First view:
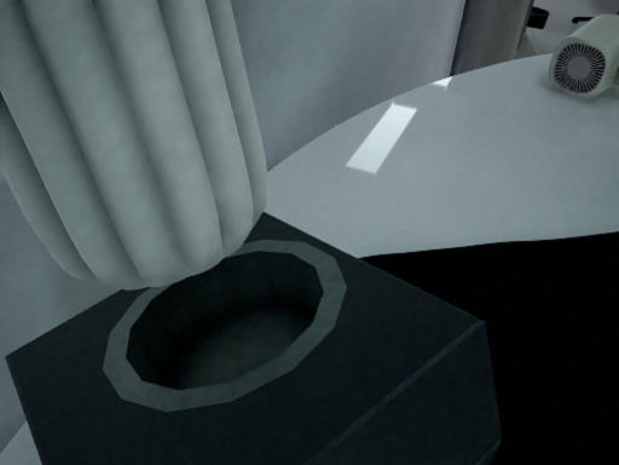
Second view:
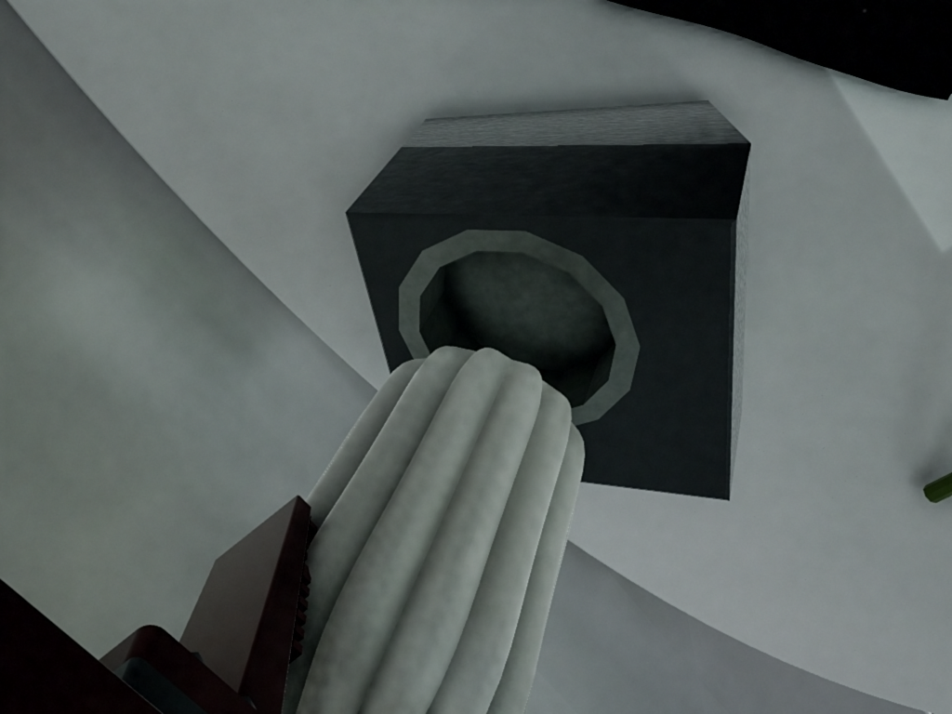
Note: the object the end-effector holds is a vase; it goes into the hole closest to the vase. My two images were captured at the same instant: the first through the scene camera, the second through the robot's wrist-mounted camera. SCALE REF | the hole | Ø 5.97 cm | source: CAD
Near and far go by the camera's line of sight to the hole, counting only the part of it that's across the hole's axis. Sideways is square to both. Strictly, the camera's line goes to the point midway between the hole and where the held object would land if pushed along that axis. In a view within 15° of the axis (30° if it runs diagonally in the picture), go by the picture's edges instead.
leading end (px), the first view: (171, 238)
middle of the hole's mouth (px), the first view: (224, 310)
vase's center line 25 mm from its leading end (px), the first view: (139, 150)
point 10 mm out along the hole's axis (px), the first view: (212, 283)
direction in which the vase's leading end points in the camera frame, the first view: [0.18, 0.85, 0.50]
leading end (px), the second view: (487, 416)
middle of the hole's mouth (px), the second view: (513, 338)
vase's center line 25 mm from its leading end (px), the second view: (460, 478)
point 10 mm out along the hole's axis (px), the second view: (503, 359)
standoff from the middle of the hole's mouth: 28.4 mm
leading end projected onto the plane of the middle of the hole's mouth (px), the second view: (516, 352)
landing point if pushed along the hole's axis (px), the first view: (209, 320)
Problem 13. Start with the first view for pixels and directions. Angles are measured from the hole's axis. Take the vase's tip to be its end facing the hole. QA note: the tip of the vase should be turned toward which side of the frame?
Right
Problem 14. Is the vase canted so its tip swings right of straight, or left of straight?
Left
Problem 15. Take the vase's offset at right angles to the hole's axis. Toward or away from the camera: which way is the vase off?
Toward the camera
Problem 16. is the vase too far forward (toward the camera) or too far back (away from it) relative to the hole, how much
too far forward, 1.4 mm
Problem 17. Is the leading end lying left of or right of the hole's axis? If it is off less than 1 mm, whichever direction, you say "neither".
left
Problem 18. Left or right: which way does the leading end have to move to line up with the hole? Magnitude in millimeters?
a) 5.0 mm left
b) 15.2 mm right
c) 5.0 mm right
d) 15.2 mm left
c
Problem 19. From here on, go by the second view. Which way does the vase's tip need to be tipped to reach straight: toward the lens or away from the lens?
Toward the lens, by 5°.
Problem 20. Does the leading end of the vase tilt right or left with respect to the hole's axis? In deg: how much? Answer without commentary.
1° left
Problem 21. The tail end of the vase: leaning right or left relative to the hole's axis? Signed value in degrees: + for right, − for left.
1
